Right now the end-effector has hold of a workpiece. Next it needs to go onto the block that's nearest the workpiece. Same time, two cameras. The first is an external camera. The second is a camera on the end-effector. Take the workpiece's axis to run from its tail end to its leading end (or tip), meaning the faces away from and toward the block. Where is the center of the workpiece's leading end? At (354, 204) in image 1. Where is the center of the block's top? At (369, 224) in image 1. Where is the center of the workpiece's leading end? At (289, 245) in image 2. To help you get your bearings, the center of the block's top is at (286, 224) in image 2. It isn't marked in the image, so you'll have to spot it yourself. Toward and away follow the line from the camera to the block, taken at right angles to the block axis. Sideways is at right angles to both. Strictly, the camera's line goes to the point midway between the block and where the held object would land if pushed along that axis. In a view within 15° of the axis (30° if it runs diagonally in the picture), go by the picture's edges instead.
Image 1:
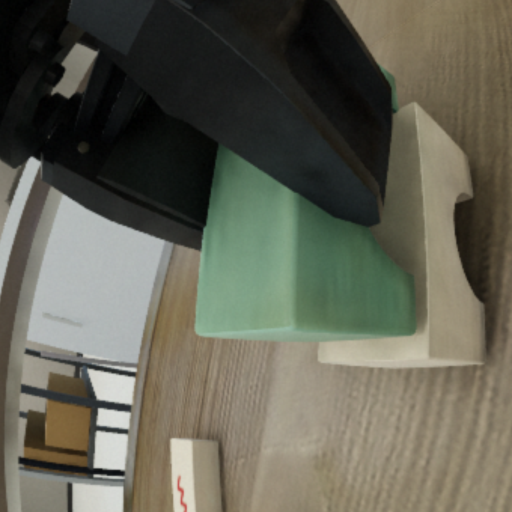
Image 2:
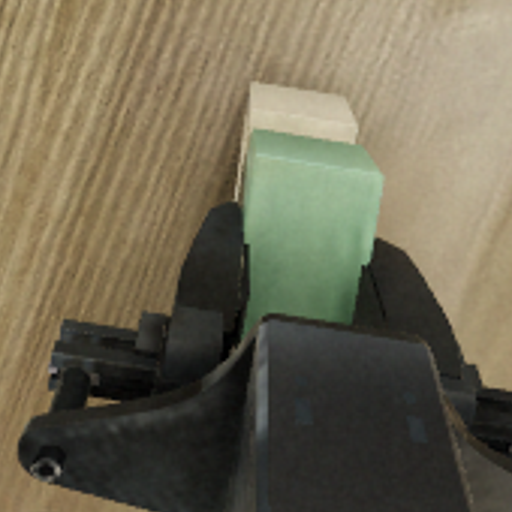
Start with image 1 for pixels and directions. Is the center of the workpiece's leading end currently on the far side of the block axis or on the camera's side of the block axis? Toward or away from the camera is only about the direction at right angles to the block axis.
Far side
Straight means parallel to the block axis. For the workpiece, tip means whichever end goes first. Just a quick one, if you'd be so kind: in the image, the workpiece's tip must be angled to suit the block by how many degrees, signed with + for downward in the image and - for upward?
+4°
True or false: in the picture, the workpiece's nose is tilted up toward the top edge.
True
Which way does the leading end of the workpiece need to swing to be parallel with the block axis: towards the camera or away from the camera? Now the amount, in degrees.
2° towards
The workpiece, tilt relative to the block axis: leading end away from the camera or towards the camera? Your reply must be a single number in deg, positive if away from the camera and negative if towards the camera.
2
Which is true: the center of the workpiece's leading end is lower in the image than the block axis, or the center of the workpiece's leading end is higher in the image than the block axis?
Higher
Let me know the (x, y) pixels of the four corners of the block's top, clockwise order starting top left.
(330, 143), (415, 98), (429, 361), (315, 363)
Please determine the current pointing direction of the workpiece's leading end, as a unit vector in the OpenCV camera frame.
[0.72, 0.20, 0.67]
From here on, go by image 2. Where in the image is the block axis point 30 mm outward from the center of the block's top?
(292, 280)
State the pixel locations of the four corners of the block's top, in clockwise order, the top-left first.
(249, 107), (359, 124), (322, 337), (216, 319)
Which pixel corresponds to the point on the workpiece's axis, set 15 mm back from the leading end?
(294, 268)
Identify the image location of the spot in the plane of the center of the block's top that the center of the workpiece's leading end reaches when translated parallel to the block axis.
(289, 238)
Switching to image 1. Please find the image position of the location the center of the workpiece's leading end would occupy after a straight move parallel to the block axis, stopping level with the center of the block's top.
(365, 210)
